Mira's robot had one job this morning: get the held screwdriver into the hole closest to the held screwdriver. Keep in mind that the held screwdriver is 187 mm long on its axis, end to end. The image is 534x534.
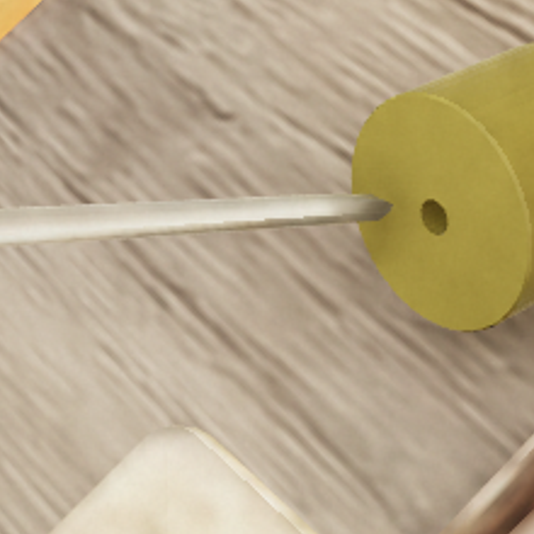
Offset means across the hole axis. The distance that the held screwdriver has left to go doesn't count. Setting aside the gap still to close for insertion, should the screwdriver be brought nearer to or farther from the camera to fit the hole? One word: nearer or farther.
nearer

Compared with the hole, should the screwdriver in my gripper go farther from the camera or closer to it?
It should go closer to the camera.

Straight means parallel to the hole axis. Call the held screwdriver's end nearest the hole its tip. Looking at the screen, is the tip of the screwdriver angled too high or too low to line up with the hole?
Too low

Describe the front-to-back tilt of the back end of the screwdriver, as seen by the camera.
Leaning toward the camera

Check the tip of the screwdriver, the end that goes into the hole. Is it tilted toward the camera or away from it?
Away from it

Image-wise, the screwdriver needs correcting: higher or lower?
Lower

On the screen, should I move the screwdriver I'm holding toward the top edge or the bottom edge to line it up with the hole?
bottom
